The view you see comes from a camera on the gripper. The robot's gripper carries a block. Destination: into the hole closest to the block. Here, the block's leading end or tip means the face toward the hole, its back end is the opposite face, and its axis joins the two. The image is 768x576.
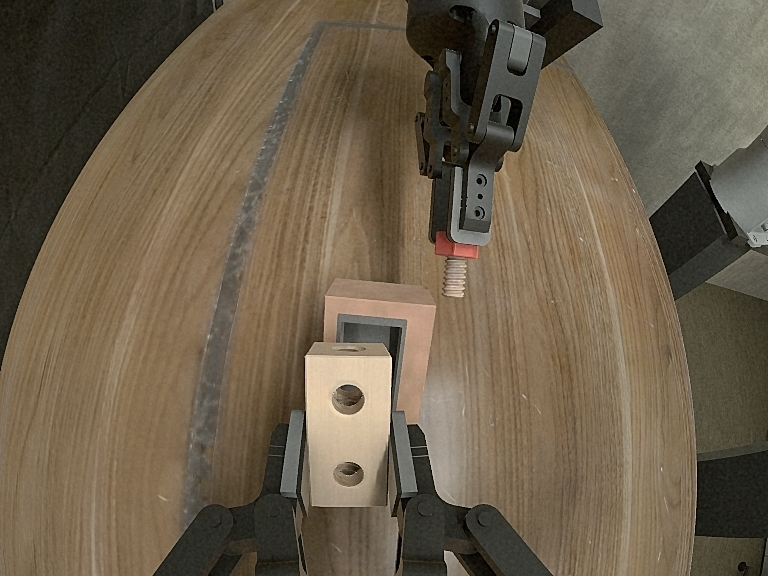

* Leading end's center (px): [348, 411]
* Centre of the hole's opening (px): [367, 379]
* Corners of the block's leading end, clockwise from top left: [313, 341], [383, 343], [380, 471], [316, 471]
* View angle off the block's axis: 20°
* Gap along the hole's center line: 36.5 mm
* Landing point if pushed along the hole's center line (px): [354, 373]
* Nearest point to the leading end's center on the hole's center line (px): [363, 418]
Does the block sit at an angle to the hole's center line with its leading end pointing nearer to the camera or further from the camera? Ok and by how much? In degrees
Further, 14°
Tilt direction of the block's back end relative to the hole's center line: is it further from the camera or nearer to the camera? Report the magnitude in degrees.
Nearer, 14°
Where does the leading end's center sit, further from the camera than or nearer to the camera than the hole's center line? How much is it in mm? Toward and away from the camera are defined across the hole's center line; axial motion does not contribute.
Nearer, 2.6 mm
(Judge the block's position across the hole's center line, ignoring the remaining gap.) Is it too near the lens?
Yes
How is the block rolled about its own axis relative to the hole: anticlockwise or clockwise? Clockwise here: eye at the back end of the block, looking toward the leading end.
Anticlockwise
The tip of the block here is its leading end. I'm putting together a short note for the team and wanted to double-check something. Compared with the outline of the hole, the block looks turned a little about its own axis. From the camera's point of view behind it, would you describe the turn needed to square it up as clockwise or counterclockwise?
Clockwise
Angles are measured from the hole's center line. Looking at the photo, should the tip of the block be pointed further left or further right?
It should be pointed further right.
